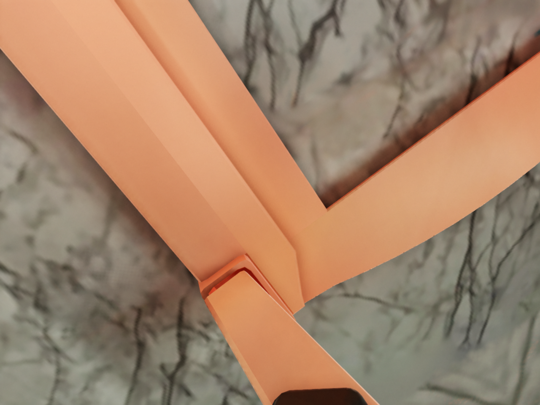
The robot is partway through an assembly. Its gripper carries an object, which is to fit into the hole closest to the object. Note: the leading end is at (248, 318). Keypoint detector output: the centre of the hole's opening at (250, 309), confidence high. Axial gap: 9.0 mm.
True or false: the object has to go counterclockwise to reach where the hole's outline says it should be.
True.
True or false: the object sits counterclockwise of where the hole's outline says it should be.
False.
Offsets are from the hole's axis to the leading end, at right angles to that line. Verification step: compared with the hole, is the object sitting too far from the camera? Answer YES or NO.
NO
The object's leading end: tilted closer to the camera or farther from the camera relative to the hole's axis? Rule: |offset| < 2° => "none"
farther
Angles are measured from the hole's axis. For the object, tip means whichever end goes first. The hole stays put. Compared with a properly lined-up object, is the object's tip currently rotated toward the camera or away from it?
The tip is rotated 5° away from the camera.
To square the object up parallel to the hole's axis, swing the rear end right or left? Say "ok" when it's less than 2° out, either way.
left
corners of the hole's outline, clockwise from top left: (204, 293), (245, 263), (293, 324), (255, 353)
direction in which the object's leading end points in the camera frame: [-0.32, -0.14, 0.94]
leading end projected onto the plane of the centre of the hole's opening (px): (244, 307)
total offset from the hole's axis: 2.8 mm
